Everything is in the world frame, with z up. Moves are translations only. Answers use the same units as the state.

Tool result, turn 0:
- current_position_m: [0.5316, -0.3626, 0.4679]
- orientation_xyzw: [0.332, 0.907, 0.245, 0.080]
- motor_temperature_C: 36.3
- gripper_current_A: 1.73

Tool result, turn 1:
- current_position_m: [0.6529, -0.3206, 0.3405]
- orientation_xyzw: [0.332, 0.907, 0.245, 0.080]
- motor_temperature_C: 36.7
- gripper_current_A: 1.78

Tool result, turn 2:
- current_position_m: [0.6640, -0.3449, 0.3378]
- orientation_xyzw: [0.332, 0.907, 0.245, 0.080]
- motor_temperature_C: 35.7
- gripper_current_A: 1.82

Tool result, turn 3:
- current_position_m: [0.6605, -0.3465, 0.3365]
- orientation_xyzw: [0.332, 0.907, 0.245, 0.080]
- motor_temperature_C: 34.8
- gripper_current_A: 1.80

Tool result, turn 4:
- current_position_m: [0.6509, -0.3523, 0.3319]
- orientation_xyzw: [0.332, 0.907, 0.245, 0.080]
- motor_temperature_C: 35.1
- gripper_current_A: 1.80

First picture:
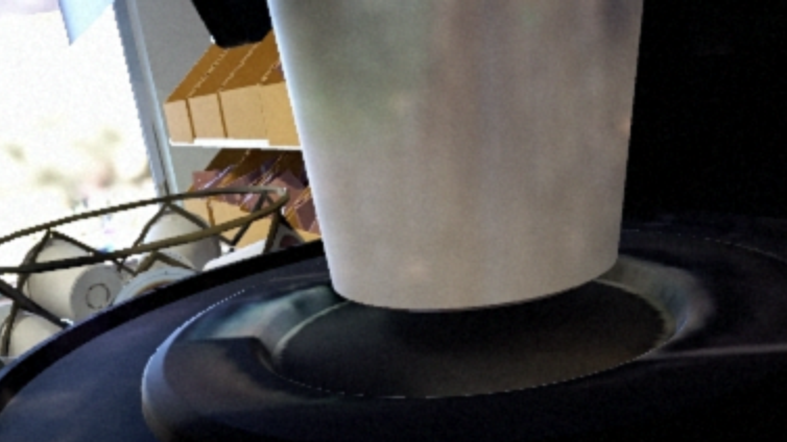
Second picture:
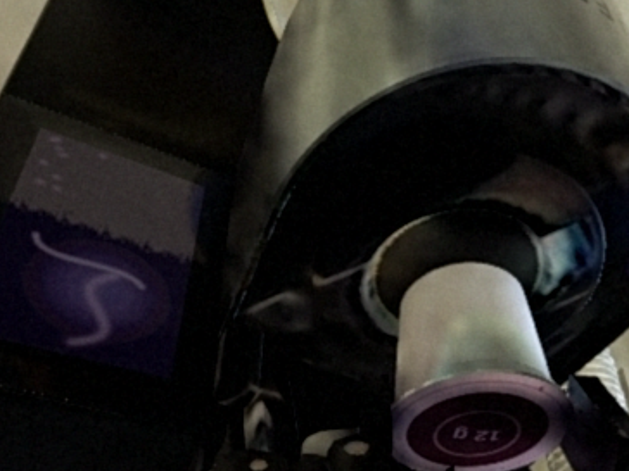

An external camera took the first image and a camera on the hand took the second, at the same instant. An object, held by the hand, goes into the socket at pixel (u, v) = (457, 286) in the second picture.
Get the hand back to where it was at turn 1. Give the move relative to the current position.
[0.0020, 0.0317, 0.0086]
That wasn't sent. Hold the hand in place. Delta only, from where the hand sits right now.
[0.0000, 0.0000, 0.0000]
